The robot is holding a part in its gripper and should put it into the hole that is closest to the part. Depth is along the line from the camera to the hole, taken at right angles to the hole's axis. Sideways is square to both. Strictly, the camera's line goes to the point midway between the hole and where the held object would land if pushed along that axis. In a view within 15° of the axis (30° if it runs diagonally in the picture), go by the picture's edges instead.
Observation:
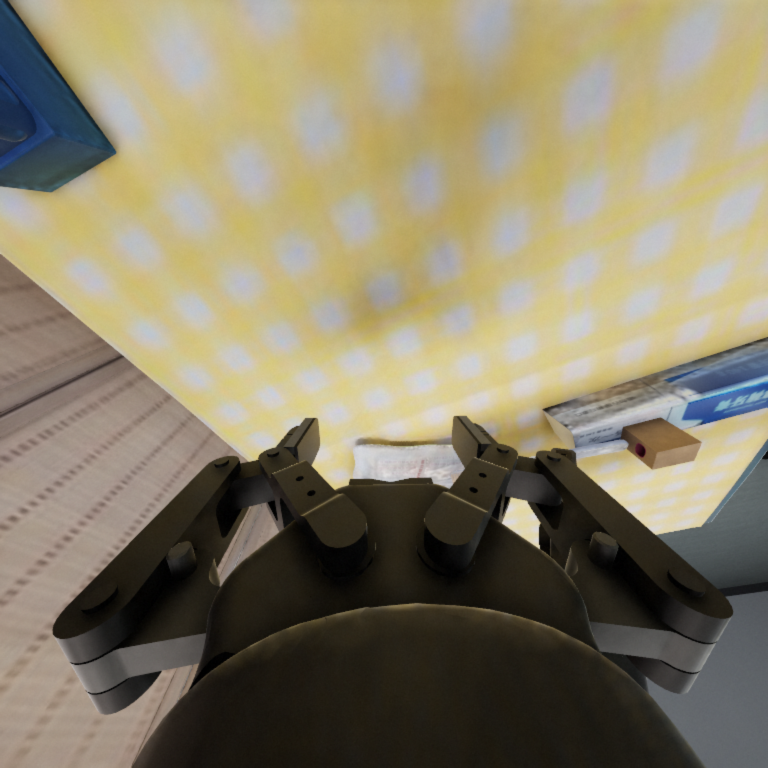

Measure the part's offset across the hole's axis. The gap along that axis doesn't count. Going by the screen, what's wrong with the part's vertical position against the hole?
It's high
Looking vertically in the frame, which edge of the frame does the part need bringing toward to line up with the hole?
The bottom edge
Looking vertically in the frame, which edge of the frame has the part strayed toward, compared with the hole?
The top edge
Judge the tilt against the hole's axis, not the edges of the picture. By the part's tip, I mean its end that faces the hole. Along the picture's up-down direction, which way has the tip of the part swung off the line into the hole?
Downward
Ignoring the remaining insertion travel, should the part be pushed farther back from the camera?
No.
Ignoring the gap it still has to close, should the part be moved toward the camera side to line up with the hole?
Yes
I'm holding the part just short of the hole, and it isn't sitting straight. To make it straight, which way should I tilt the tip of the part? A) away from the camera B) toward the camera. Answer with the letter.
A
